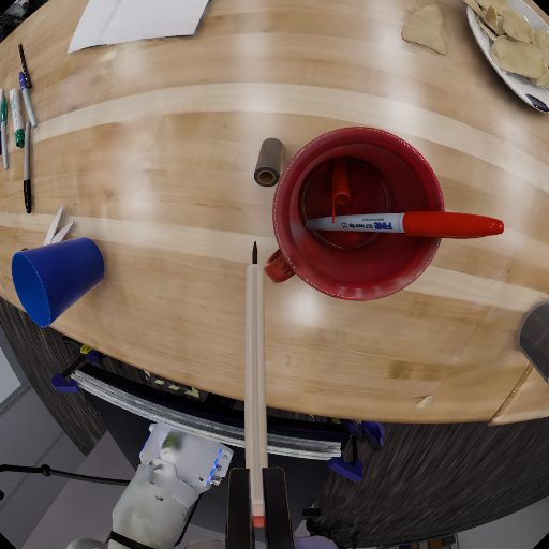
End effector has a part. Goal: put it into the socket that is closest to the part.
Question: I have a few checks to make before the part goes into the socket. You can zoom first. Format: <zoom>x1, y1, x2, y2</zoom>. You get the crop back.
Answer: <zoom>180, 150, 340, 310</zoom>
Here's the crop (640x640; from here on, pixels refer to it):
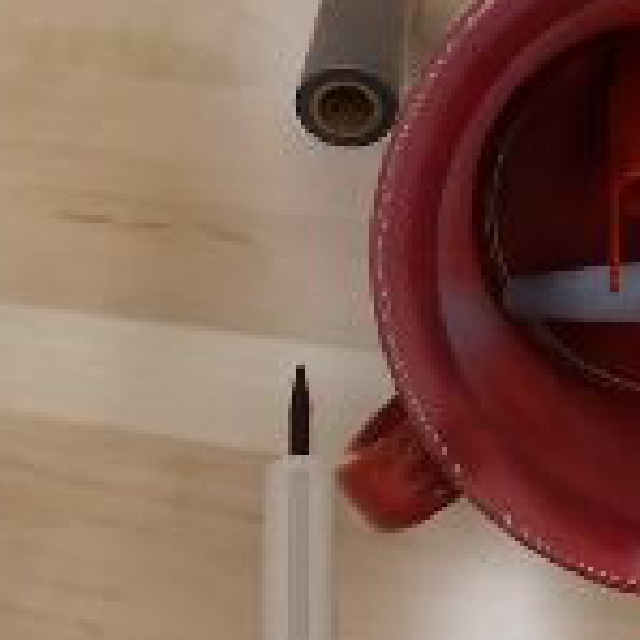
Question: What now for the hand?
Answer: Tilt the part's tail end 7.1 deg left, pivoting on its leading end. Shift the part 2.0 mm towards the camera. Then guide it straight in.
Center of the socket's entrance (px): (346, 109)
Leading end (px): (300, 365)
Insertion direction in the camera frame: [0.09, -0.85, 0.52]
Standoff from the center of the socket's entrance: 50.1 mm
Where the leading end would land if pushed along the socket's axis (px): (345, 119)
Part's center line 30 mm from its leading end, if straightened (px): (264, 580)
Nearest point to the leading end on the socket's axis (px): (300, 355)
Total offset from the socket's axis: 2.0 mm
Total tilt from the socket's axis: 7.1 deg
